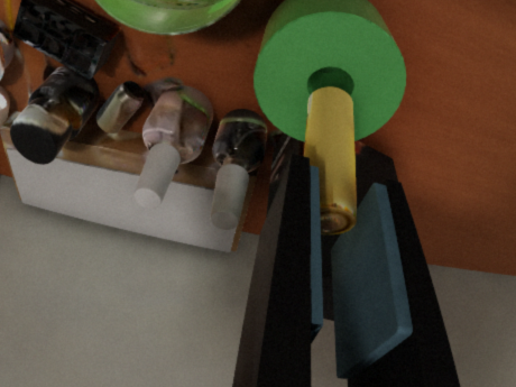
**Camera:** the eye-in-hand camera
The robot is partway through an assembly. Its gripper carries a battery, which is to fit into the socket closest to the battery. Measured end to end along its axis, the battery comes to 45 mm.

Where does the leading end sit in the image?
[330, 101]
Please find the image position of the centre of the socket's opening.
[330, 85]
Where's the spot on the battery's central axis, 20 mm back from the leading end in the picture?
[329, 147]
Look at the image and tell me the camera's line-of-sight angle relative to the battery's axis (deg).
41
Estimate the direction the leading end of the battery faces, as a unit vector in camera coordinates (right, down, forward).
[0.05, -0.81, 0.59]
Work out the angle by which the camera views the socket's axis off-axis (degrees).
29
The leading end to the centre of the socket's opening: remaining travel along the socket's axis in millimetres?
17.6 mm
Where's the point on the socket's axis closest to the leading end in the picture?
[333, 111]
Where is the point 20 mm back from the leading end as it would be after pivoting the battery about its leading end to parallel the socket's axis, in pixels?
[334, 138]
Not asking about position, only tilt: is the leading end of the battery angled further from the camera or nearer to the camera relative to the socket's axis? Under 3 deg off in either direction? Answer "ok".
Nearer
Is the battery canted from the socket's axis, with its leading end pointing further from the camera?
No
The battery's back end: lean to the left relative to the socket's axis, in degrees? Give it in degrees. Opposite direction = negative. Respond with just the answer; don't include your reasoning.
5
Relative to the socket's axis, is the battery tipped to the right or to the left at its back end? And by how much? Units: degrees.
5 deg left
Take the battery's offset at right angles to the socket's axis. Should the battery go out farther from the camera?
Yes
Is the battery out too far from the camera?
No
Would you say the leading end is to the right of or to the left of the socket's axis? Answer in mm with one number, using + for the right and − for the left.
-0.6
